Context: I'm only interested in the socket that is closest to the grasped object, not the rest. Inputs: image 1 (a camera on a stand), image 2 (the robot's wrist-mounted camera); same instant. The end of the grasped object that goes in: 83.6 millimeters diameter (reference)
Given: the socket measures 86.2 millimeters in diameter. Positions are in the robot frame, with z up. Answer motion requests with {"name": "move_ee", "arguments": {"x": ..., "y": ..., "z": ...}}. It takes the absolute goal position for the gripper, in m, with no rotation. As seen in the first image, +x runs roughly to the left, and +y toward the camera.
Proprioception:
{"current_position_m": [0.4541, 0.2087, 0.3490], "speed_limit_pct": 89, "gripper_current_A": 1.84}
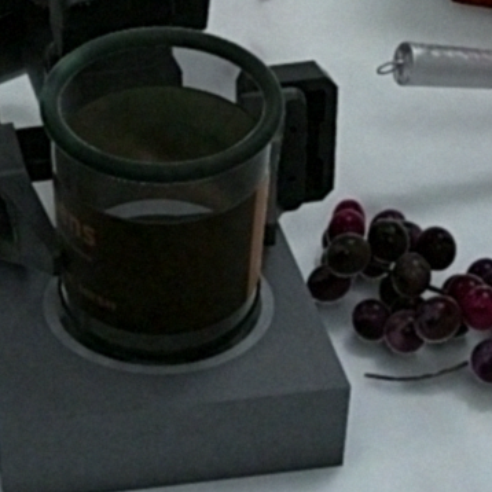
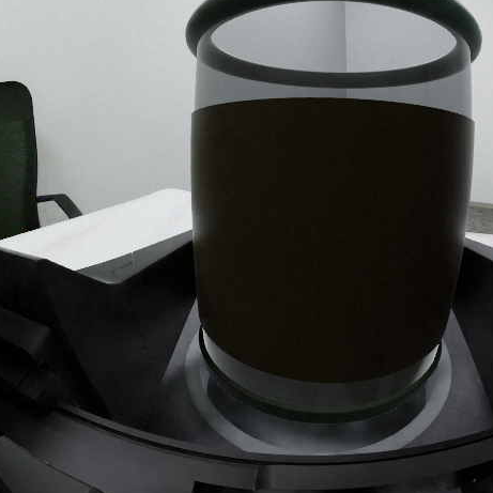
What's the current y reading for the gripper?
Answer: 0.2087 m

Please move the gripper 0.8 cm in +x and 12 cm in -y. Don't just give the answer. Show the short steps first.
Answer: Now at [0.4541, 0.2087, 0.3490]
Move by [0.0080, -0.1200, 0.0000]
x: 0.4541 + 0.0080 = 0.4621
y: 0.2087 - 0.1200 = 0.0887
z: 0.3490 + 0.0000 = 0.3490
Answer: {"name": "move_ee", "arguments": {"x": 0.4621, "y": 0.0887, "z": 0.3490}}

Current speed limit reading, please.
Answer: 89%
